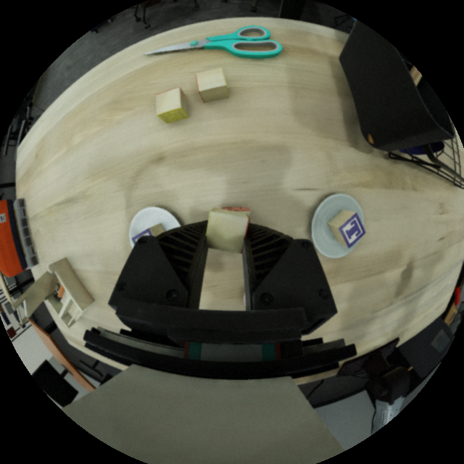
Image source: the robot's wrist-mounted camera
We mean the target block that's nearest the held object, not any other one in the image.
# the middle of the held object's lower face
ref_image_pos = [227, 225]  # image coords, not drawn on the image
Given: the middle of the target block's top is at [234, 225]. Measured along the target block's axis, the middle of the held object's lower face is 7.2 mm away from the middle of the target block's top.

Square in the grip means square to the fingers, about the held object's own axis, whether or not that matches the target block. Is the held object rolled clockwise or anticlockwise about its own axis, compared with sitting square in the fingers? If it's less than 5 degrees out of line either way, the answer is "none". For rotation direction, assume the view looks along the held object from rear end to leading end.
clockwise
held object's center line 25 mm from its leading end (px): [226, 231]
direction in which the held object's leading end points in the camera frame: [0.00, -0.23, 0.97]
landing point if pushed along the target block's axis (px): [228, 224]
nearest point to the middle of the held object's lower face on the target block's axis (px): [234, 227]

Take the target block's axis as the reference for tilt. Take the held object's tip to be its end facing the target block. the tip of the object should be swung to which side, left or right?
right

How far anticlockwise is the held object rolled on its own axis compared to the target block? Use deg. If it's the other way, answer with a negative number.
-10

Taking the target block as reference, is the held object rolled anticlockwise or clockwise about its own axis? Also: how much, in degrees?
clockwise, 10 degrees
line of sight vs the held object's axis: 12 degrees
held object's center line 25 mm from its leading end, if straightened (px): [224, 231]
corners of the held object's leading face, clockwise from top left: [214, 207], [246, 213], [240, 243], [209, 237]
